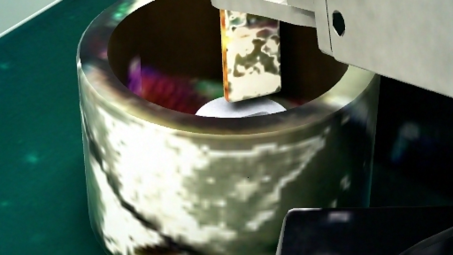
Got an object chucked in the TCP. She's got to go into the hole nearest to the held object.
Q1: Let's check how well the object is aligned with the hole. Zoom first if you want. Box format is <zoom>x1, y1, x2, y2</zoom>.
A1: <zoom>170, 0, 350, 180</zoom>
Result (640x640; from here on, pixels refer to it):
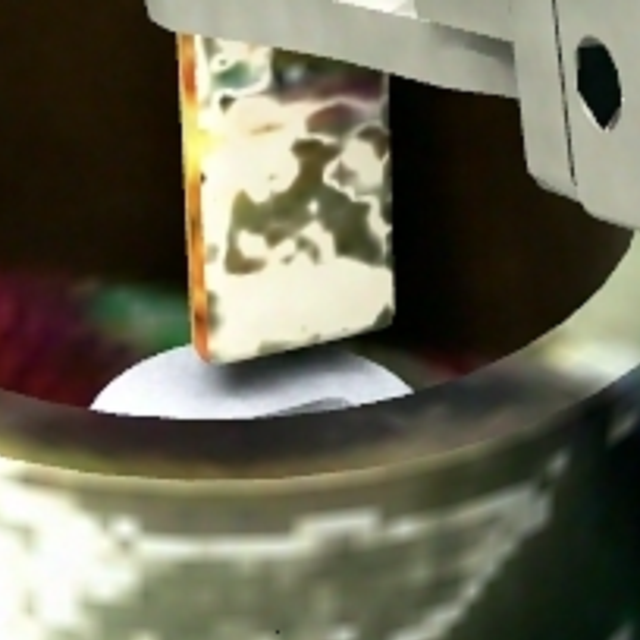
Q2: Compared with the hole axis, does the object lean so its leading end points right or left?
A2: right
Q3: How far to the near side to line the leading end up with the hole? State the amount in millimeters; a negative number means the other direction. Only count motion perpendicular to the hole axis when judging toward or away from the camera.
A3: +9.6
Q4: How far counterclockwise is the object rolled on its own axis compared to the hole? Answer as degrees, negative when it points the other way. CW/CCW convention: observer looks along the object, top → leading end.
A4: -1.9
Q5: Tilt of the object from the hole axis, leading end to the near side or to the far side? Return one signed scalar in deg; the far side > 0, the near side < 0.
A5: -7.6
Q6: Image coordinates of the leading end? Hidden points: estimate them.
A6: (293, 342)
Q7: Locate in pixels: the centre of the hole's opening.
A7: (258, 436)
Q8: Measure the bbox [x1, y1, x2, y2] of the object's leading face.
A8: [193, 314, 393, 371]
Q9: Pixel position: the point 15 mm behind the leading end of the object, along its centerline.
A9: (288, 194)
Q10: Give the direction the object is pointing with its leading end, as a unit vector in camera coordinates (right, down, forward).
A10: [0.04, 0.88, 0.47]
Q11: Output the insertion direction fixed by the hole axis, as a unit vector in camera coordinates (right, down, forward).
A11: [0.00, 0.81, 0.59]
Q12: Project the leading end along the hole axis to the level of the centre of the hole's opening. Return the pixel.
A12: (293, 376)
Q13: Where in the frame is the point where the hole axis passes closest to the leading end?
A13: (259, 402)
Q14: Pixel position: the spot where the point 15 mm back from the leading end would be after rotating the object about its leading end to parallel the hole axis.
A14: (296, 205)
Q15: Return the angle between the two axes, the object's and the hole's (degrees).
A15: 8.1
